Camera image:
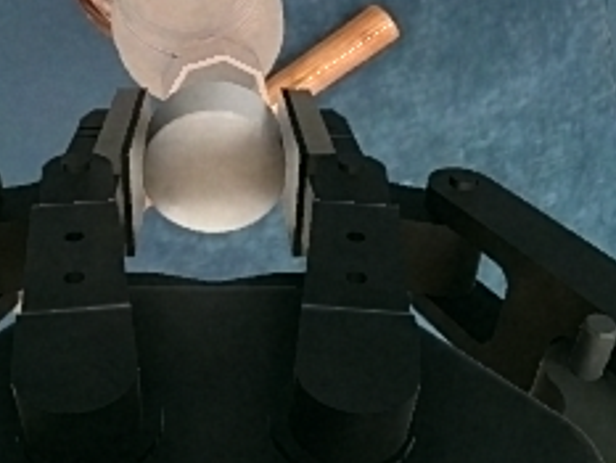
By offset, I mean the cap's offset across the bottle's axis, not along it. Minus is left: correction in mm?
2.8 mm

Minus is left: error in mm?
-2.8 mm

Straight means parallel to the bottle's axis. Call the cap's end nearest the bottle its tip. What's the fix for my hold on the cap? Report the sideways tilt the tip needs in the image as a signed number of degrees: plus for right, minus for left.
-6°

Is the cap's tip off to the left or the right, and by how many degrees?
The right, 6°

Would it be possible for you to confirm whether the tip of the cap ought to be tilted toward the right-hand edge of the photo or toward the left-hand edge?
It ought to be tilted toward the left-hand edge.

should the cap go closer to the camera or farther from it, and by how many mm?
closer to the camera, 4.2 mm

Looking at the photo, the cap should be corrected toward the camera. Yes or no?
Yes

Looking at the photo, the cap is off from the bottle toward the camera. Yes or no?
No
